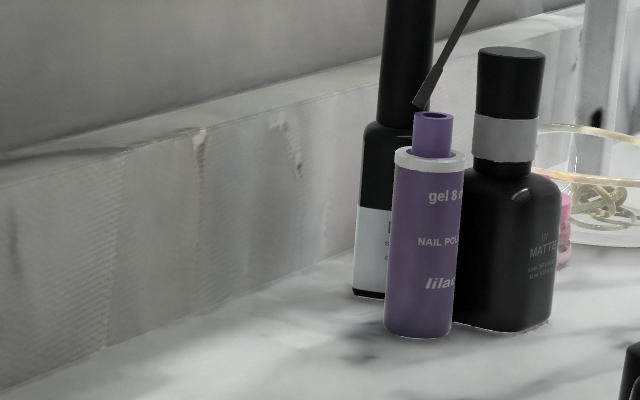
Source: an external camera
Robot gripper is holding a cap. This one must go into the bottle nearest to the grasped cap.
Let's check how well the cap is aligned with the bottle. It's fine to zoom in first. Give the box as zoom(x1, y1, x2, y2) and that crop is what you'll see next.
zoom(340, 10, 500, 170)
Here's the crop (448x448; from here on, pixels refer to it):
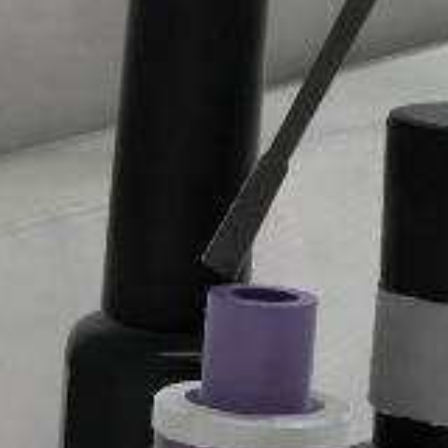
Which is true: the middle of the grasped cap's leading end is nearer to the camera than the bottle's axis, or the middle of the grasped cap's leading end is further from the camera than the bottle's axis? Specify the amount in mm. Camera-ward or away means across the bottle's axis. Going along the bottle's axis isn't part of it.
1 mm nearer
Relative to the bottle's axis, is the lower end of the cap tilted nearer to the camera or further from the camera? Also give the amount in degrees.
1.0° further
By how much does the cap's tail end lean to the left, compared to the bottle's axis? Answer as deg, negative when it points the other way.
-23.0
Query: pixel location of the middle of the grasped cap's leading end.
[218, 268]
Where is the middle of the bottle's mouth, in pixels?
[263, 295]
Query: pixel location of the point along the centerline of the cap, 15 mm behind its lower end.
[288, 138]
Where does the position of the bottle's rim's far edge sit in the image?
[263, 288]
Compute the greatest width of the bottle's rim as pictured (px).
71
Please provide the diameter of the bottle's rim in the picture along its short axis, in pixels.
13
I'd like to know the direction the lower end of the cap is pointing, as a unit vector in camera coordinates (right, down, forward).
[-0.45, 0.86, 0.24]
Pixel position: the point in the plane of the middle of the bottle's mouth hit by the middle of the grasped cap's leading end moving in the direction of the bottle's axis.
[216, 293]
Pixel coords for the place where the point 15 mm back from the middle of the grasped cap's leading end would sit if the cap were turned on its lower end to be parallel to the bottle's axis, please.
[230, 121]
